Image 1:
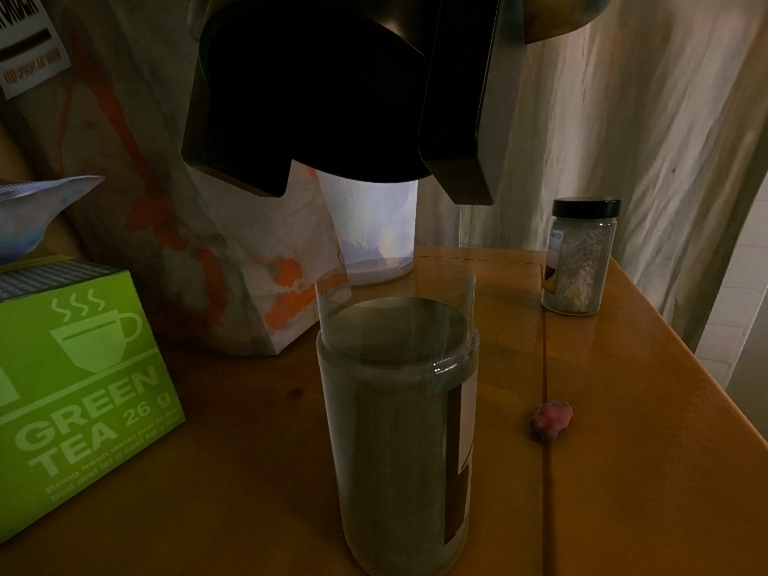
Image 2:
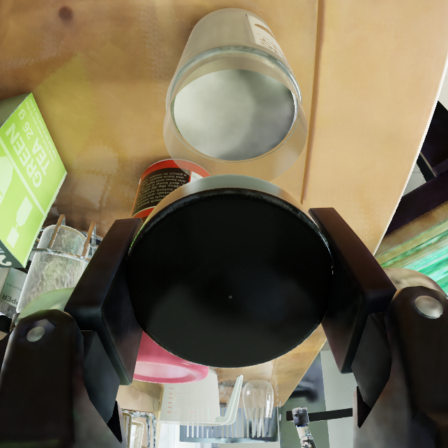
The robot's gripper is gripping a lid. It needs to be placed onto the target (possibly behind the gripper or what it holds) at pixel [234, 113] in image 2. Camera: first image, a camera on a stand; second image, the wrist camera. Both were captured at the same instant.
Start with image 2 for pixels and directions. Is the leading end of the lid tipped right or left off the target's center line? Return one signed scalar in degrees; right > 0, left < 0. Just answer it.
-1.2

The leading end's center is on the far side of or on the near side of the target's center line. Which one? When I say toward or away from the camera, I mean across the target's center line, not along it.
Far side

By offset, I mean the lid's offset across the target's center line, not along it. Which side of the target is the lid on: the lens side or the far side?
the far side

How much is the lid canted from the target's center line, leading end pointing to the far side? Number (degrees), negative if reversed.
28.0

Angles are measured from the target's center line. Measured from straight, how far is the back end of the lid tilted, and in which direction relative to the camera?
28.0°, toward the camera
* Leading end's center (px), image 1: x=339, y=127
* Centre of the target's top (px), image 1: x=396, y=322
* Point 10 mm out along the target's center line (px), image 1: x=394, y=287
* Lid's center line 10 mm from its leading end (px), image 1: x=350, y=76
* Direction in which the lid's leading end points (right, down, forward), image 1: [-0.20, 0.98, -0.07]
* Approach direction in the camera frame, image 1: [0.05, 0.94, 0.34]
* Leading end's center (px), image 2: x=229, y=267
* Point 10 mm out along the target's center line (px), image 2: x=235, y=130
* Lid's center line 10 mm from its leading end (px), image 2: x=230, y=290
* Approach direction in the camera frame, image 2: [0.00, -0.80, 0.59]
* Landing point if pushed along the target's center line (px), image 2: x=228, y=152
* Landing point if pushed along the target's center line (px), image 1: x=359, y=346
